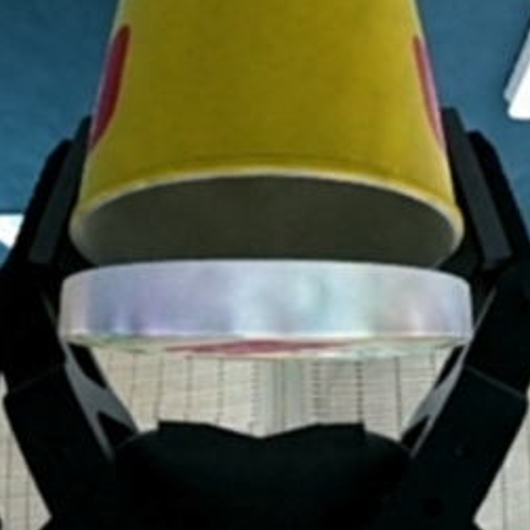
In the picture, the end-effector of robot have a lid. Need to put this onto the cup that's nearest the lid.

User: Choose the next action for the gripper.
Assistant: Swing the lid's back end 5 degrees nearer to the camera, pivoting on its leading end. Move the lid 5.6 mm nearer to the camera. Then push it straight on.
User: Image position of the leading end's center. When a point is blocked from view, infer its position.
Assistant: (265, 303)
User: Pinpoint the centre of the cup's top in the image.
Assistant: (266, 258)
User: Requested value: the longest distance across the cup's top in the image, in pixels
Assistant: 395 px
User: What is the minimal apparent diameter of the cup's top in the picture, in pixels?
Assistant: 130 px
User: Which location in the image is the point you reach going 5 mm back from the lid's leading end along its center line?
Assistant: (265, 331)
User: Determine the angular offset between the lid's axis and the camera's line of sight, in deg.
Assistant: 82 degrees
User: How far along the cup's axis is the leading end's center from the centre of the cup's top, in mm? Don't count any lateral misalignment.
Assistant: 6.7 mm
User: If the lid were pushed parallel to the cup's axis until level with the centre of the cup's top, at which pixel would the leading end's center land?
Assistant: (265, 268)
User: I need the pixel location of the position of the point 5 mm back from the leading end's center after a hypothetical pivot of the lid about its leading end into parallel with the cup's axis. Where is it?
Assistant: (265, 331)
